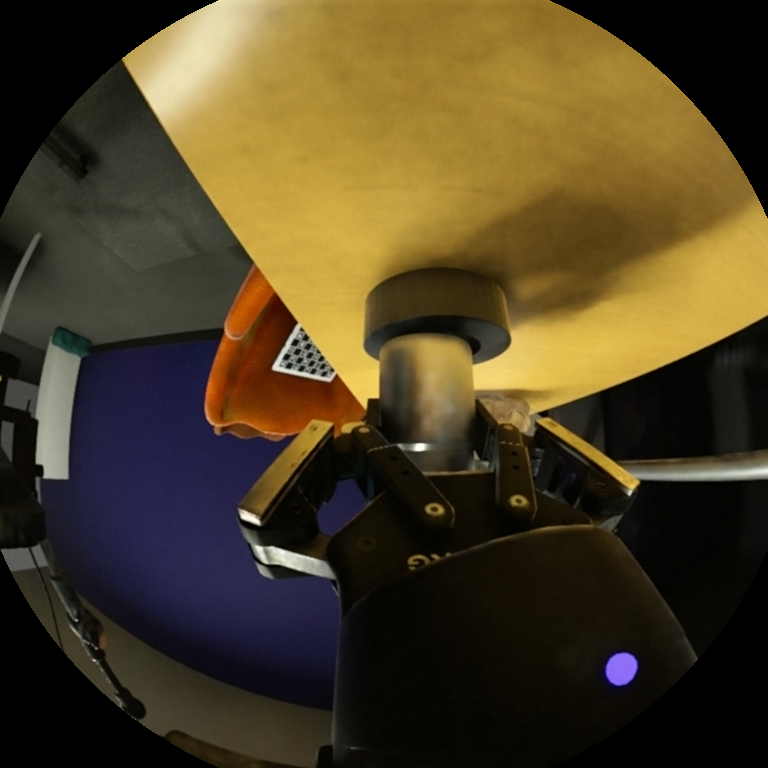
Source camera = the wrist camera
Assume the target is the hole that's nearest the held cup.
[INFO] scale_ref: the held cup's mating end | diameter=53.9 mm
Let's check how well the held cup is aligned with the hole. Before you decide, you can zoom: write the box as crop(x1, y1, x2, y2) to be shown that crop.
crop(220, 210, 520, 510)
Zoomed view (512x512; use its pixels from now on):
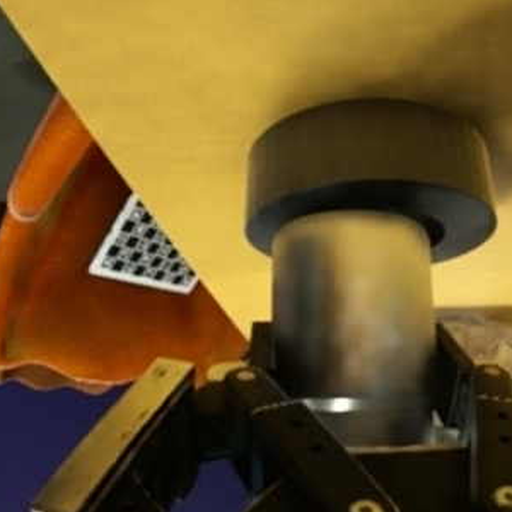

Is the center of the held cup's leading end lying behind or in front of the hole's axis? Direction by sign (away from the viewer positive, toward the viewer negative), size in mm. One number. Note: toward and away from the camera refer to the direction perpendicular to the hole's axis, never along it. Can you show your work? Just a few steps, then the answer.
Leading end at [350, 229], hole at [371, 238]
Gap along the axis ≈ 2.5 mm
Pushed straight in, it lands at [350, 223]
Its miss has a component of 15.5 px toward the viewer
Scale that way ≈ 0.99 px/mm
Offset = 15.5 / 0.99 = 15.7 mm
So: -15.7

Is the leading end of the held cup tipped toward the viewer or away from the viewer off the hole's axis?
Toward

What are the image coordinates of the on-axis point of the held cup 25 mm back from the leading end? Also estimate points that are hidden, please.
[352, 302]

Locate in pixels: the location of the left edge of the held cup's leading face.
[280, 232]

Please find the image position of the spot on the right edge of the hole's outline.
[445, 236]

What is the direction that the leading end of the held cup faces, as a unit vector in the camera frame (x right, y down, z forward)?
[0.00, -0.99, 0.14]
